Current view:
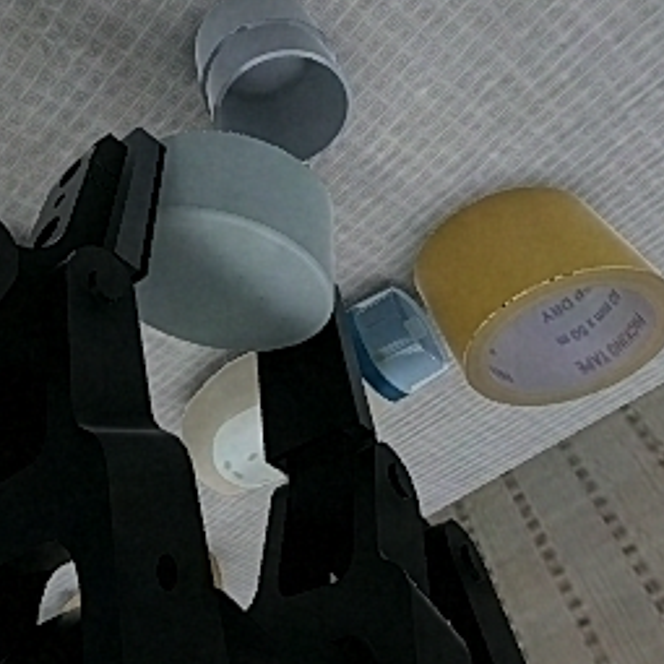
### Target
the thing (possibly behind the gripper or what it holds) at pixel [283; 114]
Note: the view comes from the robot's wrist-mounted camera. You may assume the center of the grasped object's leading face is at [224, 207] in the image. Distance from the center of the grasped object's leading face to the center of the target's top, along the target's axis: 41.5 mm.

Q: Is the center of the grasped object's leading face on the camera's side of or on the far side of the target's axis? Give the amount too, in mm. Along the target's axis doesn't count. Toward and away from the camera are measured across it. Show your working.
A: Leading end at [224, 207], target at [283, 114]
Gap along the axis ≈ 41.5 mm
Pushed straight on, it lands at [208, 116]
Its miss has a component of 18.5 px towards the camera
Scale that way ≈ 2.66 px/mm
Offset = 18.5 / 2.66 = 7.0 mm
So: Camera's side, 7.0 mm
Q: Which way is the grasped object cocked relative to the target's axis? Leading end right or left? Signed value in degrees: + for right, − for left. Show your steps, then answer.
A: Leading end at [224, 207]
20 mm back along its center line: [209, 282]
If it were straight, that would be at [235, 273]
The difference has a component of 28.5 px left
At about 4.69 px/mm, that's 28.5 / 4.69 = 6.1 mm
Its back end leans asin(6.1 / 20) = 18° that way, so its leading end points right
So: 18
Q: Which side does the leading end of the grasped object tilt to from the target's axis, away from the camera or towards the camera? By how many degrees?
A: Towards, 5 degrees
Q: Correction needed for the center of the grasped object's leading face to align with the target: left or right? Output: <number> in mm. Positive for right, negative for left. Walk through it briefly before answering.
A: Leading end at [224, 207], target at [283, 114]
Gap along the axis ≈ 41.5 mm
Pushed straight on, it lands at [208, 116]
Its miss has a component of 72.6 px left
Scale that way ≈ 3.19 px/mm
Offset = 72.6 / 3.19 = 22.8 mm
So: 22.8
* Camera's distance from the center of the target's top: 16.8 cm
